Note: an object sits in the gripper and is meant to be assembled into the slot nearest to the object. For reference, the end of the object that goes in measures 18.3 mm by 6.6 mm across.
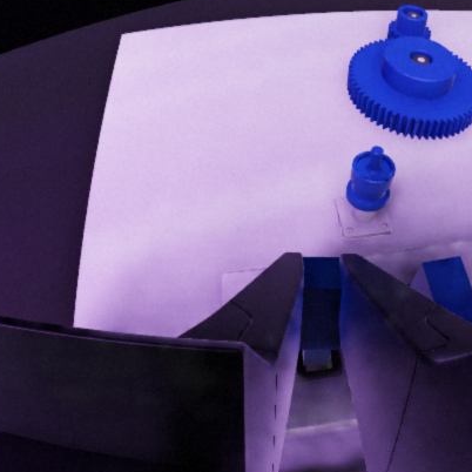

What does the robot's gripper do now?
Tilt the object's top 13.5° nearer to the camera, pivoting on its lower end. Roll it 8.1° anticlockwise, as seen from its top. Move the object 2.0 mm further from the camera. Then guide it straight in.

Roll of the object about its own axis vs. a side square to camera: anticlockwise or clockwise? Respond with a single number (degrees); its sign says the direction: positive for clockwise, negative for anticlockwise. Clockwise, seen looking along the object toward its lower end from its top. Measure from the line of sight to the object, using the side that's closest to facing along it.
-8.1

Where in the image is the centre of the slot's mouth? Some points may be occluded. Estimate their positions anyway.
(314, 337)

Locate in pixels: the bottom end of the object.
(314, 336)

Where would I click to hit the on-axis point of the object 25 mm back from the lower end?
(322, 275)

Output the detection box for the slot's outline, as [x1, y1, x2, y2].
[296, 305, 333, 372]

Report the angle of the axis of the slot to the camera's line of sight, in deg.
20.5°

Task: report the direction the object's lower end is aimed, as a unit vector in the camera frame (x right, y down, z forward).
[0.01, 0.79, 0.61]

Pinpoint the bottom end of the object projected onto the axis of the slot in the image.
(315, 329)

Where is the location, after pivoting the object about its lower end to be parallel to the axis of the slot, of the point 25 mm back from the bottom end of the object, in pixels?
(321, 297)
